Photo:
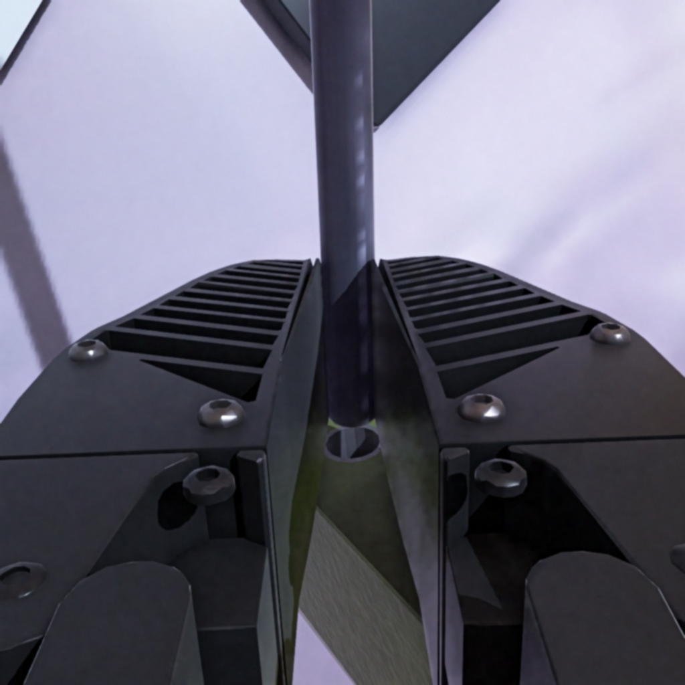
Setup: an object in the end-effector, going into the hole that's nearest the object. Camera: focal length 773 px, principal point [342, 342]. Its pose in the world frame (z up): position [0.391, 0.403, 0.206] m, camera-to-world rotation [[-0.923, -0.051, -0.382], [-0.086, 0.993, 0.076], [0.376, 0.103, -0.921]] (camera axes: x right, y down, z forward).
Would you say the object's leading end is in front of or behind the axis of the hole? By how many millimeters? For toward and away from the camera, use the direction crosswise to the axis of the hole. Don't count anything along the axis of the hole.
In front, 4 mm
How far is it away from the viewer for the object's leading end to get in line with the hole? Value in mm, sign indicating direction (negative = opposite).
4
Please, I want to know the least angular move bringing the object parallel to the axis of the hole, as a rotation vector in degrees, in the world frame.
[-1, 1, 5]
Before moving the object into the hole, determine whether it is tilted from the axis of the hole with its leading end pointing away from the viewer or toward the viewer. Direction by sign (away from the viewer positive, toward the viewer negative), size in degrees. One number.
-3
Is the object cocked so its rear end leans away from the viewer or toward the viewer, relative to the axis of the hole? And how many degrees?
Away, 3°
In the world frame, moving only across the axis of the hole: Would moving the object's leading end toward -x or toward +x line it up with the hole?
-x
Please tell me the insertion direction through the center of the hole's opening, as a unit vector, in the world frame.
[-0.32, 0.90, -0.29]
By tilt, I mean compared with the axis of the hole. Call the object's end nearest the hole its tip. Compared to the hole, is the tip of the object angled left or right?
Left.
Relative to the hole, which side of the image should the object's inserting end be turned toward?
Right
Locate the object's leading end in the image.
[352, 417]
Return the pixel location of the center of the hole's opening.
[352, 442]
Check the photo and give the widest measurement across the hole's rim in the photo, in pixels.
54 px
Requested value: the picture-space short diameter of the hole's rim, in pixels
31 px
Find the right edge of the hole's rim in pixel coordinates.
[380, 439]
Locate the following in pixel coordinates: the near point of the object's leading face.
[354, 430]
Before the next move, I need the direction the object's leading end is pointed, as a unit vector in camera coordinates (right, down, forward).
[0.03, 0.91, 0.41]
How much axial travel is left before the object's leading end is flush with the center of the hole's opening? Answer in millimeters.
8 mm
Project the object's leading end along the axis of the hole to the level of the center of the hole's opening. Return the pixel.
[357, 457]
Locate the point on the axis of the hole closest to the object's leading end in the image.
[348, 403]
